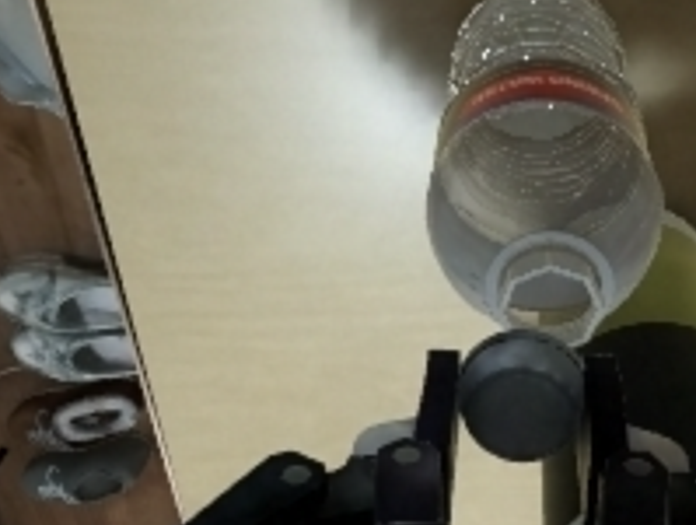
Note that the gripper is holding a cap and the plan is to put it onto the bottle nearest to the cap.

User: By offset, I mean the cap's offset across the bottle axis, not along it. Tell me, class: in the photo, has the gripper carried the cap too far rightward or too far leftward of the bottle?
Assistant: It has carried it too far leftward.
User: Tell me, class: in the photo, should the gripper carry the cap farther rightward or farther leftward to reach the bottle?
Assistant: It should carry it farther rightward.
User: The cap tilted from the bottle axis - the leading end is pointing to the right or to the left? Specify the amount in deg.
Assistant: right, 0.3 degrees
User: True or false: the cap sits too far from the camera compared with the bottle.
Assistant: True
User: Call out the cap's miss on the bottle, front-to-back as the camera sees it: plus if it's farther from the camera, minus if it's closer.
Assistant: +10 mm
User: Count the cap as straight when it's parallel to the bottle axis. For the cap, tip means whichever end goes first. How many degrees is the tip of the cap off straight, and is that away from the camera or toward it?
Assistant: 4.9°, away from the camera
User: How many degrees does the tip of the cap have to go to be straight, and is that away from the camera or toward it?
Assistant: 4.9°, toward the camera
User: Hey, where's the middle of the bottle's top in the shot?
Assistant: [550, 311]
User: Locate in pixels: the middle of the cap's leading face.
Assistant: [522, 387]
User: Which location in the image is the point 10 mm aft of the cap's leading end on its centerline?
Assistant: [522, 412]
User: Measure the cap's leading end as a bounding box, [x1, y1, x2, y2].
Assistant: [457, 328, 588, 441]
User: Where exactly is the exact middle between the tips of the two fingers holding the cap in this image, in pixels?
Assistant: [521, 387]
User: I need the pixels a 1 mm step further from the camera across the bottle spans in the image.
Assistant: 3.6
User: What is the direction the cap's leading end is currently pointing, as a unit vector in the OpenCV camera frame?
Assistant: [0.03, -0.51, 0.86]
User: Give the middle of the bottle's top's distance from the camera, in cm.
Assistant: 20.3 cm
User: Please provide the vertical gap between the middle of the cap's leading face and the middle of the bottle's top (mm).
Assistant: 15 mm
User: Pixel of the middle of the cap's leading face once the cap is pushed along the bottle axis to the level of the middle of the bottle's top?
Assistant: [522, 348]
